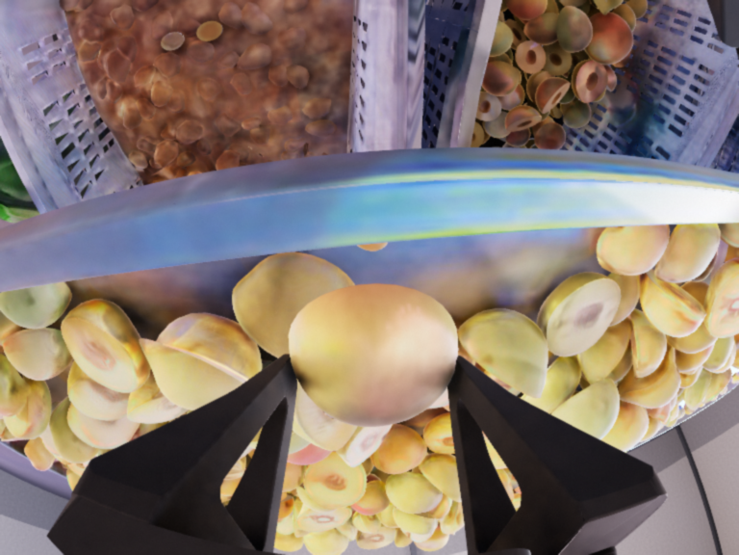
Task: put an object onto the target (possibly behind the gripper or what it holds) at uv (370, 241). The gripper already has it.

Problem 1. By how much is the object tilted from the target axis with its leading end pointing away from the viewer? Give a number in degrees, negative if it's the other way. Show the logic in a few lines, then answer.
Leading end at (374, 346)
20 mm back along its center line: (374, 399)
If it were straight, that would be at (382, 402)
The difference has a component of 3.3 px toward the viewer
At about 1.32 px/mm, that's 3.3 / 1.32 = 2.5 mm
Its back end leans asin(2.5 / 20) = 7° that way, so its leading end points away from the viewer
=> 7

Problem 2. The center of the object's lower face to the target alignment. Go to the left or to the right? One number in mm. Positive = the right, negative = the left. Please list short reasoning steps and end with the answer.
Leading end at (374, 346), target at (370, 241)
Gap along the axis ≈ 53.3 mm
Pushed straight on, it lands at (358, 241)
Its miss has a component of 12.2 px to the left
Scale that way ≈ 2.32 px/mm
Offset = 12.2 / 2.32 = 5.3 mm
=> 5.3

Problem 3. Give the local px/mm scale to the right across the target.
2.3

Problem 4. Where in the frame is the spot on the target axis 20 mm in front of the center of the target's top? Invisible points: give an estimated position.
(376, 273)

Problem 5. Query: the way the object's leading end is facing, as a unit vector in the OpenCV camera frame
[0.01, -0.64, 0.77]

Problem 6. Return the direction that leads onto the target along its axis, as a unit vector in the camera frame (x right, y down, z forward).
[-0.12, -0.72, 0.69]
